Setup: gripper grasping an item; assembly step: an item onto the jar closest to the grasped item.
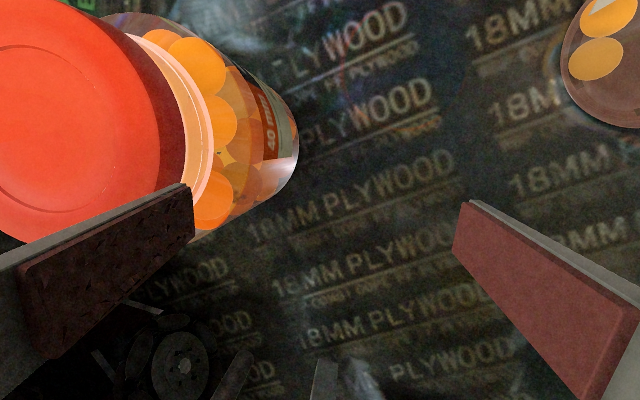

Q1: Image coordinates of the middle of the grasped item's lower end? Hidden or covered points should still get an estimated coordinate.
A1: [77, 135]
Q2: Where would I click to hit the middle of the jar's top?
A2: [93, 138]
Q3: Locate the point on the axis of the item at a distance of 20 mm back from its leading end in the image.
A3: [40, 134]
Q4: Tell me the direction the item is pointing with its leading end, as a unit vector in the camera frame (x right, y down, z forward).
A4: [0.06, -0.23, 0.97]
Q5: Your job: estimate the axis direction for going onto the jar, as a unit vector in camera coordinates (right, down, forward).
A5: [0.13, -0.19, 0.97]
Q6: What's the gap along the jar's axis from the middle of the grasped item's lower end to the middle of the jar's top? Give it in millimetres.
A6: 7.7 mm
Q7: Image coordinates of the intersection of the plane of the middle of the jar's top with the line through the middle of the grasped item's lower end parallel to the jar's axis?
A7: [90, 135]
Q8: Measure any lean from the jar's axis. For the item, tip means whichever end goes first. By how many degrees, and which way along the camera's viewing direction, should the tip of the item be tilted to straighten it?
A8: 4° toward the camera
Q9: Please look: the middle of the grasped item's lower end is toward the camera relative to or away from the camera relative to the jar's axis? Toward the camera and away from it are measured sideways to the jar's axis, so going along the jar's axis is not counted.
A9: away
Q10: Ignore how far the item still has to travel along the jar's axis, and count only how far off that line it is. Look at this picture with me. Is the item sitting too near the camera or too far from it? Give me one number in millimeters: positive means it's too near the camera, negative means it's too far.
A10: -1.8 mm
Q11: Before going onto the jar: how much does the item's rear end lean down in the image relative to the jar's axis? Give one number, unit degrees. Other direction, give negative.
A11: 2
